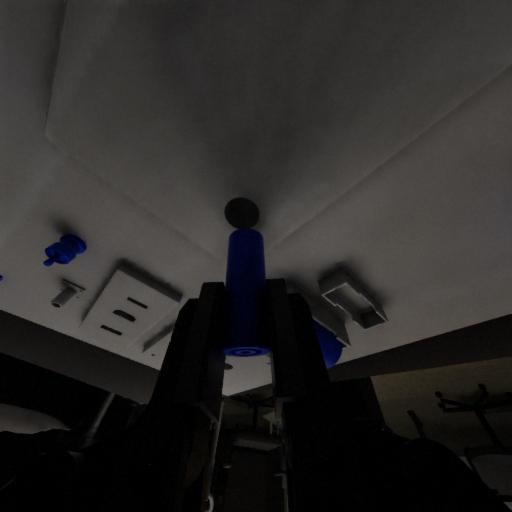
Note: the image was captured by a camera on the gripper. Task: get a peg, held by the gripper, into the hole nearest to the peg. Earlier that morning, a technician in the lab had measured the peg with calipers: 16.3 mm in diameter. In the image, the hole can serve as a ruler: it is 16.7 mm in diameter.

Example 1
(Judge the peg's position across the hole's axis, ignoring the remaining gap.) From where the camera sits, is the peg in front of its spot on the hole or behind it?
behind
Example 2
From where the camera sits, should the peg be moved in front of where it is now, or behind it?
in front
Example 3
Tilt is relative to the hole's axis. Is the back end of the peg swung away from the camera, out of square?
Yes
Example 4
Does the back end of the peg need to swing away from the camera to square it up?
No
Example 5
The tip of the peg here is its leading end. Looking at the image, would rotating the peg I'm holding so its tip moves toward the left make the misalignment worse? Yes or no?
Yes
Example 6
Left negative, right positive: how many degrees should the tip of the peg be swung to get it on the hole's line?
9°
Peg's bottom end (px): (246, 239)
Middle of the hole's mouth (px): (241, 214)
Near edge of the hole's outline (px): (245, 198)
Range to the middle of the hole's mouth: 9.9 cm
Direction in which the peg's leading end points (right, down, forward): [-0.03, -0.80, 0.60]
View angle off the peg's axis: 49°
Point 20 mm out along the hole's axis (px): (234, 237)
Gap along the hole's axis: 9 mm
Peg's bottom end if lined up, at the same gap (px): (238, 224)
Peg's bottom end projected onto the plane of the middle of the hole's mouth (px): (248, 229)
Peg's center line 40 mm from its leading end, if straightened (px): (230, 311)
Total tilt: 15°
